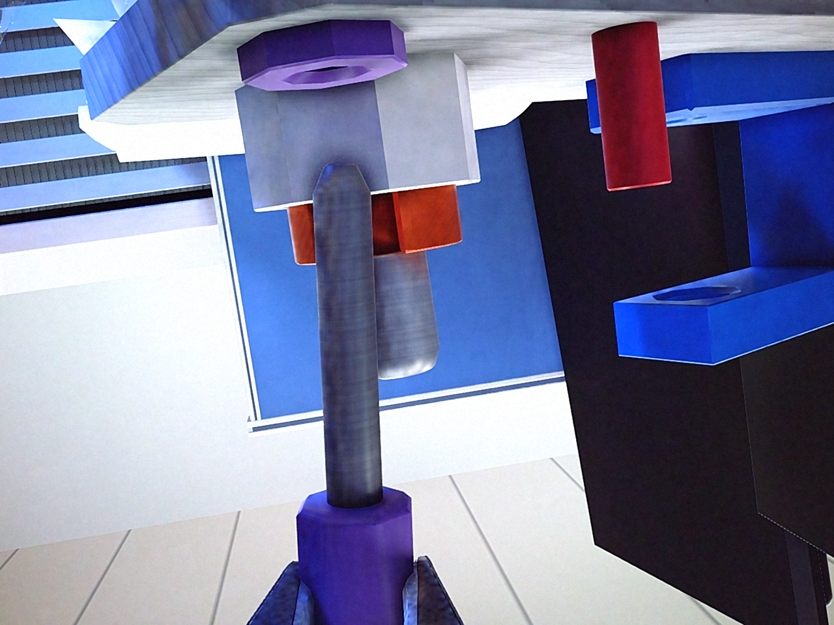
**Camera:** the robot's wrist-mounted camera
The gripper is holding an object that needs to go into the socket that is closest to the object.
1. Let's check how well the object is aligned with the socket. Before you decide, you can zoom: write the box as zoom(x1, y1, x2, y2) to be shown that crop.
zoom(150, 0, 590, 440)
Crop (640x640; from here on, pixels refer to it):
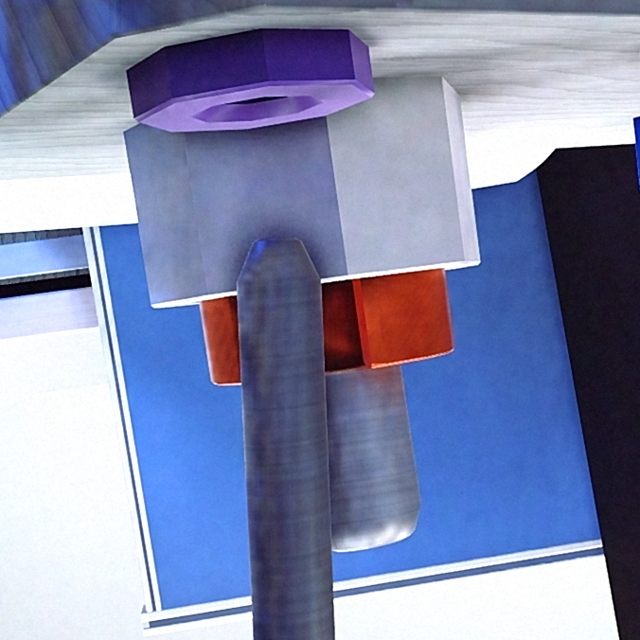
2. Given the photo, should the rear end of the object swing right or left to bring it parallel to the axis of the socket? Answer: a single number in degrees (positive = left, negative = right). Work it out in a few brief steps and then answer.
Leading end at (277, 238)
30 mm back along its center line: (292, 596)
If it were straight, that would be at (328, 590)
The difference has a component of 36.1 px left
At about 11.75 px/mm, that's 36.1 / 11.75 = 3.1 mm
Its rear end leans asin(3.1 / 30) = 6° that way, so its leading end points right
Final answer: -6
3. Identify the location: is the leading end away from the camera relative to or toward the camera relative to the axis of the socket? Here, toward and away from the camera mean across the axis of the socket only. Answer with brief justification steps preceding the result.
Leading end at (277, 238), socket at (256, 109)
Gap along the axis ≈ 10.2 mm
Pushed straight in, it lands at (258, 112)
Its miss has a component of 3.5 px away from the camera
Scale that way ≈ 2.07 px/mm
Offset = 3.5 / 2.07 = 1.7 mm
Final answer: Away
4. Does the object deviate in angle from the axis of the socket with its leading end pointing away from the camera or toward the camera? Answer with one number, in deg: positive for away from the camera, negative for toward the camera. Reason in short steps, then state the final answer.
Leading end at (277, 238)
30 mm back along its center line: (292, 596)
If it were straight, that would be at (328, 590)
The difference has a component of 2.5 px toward the camera
At about 2.75 px/mm, that's 2.5 / 2.75 = 0.9 mm
Its rear end leans asin(0.9 / 30) = 2° that way, so its leading end points away from the camera
Final answer: 2
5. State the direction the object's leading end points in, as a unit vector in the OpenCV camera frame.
[-0.04, -1.00, -0.09]
